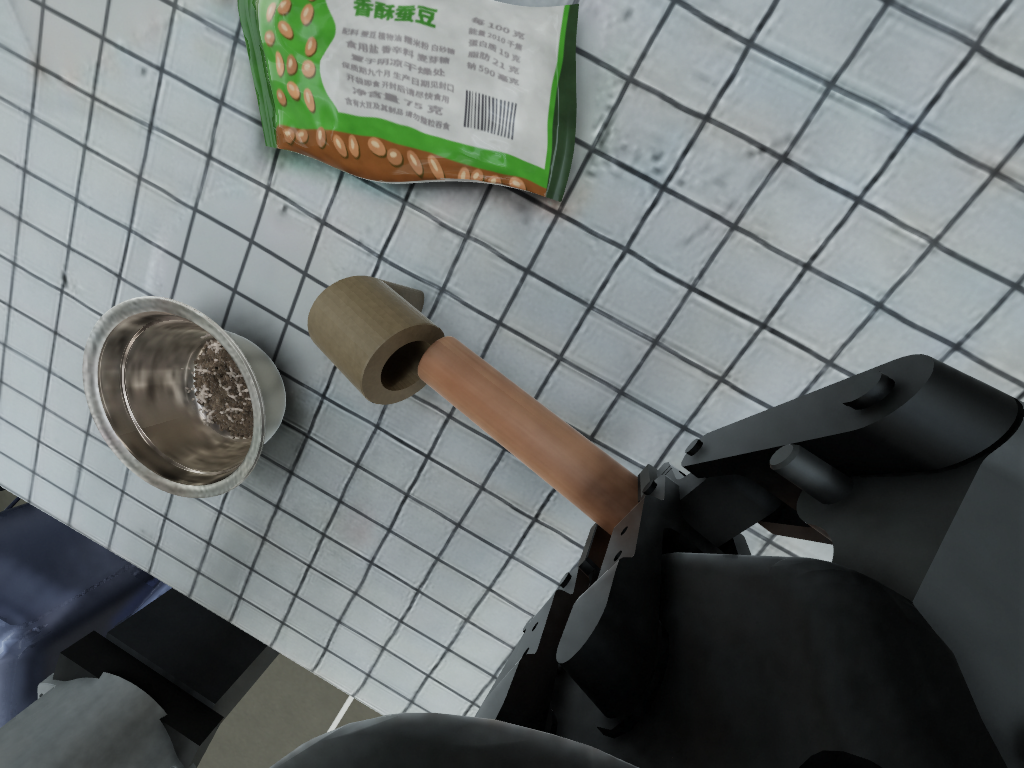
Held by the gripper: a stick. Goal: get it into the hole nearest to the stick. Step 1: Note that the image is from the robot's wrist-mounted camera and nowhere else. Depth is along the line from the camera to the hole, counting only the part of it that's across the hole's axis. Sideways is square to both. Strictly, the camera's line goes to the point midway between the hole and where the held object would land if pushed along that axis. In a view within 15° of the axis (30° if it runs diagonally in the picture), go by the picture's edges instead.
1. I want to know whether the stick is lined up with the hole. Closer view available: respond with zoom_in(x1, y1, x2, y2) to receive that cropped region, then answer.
zoom_in(350, 230, 640, 520)
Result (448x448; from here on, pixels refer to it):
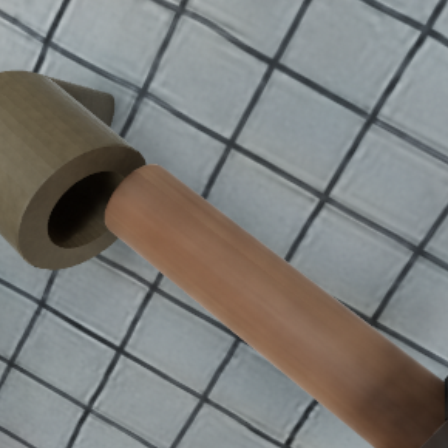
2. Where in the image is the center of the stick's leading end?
[132, 195]
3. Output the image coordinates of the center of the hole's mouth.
[90, 210]
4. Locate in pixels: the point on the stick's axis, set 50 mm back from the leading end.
[253, 291]
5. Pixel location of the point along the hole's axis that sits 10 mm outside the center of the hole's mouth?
[110, 229]
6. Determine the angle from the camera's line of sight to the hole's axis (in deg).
55°
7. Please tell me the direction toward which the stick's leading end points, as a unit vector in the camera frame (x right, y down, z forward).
[-0.78, -0.60, 0.19]
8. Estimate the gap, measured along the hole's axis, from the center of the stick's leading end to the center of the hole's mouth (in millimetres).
4.4 mm
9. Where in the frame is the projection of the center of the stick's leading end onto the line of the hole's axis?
[99, 219]
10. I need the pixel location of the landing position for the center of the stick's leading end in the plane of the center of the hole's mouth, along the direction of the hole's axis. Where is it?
[123, 187]
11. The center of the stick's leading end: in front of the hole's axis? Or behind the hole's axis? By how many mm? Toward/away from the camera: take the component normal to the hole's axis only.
behind, 4.0 mm
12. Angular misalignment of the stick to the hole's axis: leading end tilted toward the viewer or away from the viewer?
toward
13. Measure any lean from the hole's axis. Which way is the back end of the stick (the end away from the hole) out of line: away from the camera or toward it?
Away from the camera
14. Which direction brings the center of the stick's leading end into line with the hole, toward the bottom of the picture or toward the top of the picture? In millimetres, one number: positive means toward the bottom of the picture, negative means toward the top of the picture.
12.5
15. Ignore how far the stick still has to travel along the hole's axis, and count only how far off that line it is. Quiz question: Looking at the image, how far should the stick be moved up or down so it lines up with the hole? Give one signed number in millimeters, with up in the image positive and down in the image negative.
-12.5 mm
